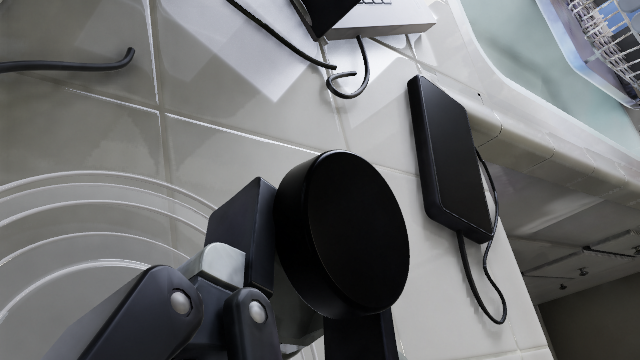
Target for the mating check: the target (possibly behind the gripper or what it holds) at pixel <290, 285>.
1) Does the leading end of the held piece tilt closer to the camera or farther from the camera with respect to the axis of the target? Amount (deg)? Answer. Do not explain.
0.8 degrees closer
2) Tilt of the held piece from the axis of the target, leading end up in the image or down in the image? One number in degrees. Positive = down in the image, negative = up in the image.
-8.3
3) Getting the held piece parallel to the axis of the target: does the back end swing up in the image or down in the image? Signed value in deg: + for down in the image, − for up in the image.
-8.3
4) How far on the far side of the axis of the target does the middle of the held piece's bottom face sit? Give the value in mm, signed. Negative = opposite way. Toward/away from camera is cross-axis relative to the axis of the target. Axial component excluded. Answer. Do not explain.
-7
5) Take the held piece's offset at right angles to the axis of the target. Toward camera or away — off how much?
7 mm toward the camera.
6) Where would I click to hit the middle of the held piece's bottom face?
(330, 237)
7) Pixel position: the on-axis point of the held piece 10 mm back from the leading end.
(357, 228)
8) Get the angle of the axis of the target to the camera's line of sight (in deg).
44.0
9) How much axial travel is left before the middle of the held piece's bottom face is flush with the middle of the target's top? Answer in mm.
31 mm
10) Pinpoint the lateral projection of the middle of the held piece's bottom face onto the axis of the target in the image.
(356, 252)
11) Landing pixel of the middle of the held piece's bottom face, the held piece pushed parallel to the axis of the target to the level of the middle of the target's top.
(266, 273)
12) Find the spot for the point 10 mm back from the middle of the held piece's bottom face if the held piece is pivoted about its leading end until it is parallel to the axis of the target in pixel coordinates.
(355, 224)
